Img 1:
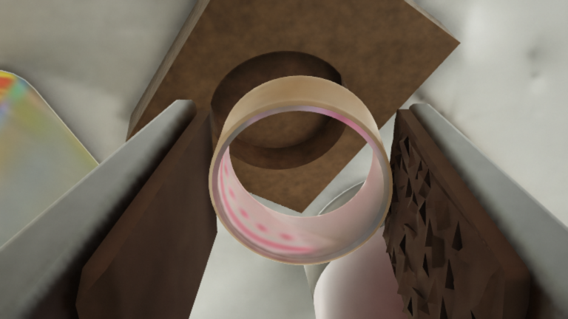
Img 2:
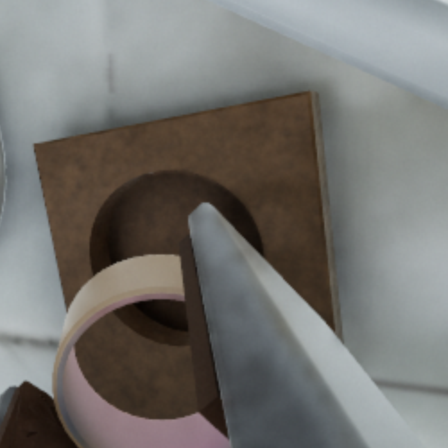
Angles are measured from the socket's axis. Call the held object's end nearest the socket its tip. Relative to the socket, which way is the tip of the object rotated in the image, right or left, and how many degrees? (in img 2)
Left, 19 degrees
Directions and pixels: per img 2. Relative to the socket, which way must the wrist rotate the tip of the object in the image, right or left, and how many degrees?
Right, 19 degrees
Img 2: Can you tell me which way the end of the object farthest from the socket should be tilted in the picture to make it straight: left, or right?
Left
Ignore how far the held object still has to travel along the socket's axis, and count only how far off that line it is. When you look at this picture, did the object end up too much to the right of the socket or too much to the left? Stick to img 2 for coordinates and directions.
right
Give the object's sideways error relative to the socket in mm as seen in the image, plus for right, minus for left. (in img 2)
+7.8 mm
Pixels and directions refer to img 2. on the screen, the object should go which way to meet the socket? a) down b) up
b
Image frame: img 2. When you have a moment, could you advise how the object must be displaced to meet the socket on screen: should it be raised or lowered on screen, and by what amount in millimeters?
Raised, 7.6 mm
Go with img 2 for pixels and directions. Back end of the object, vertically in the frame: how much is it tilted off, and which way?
4°, down
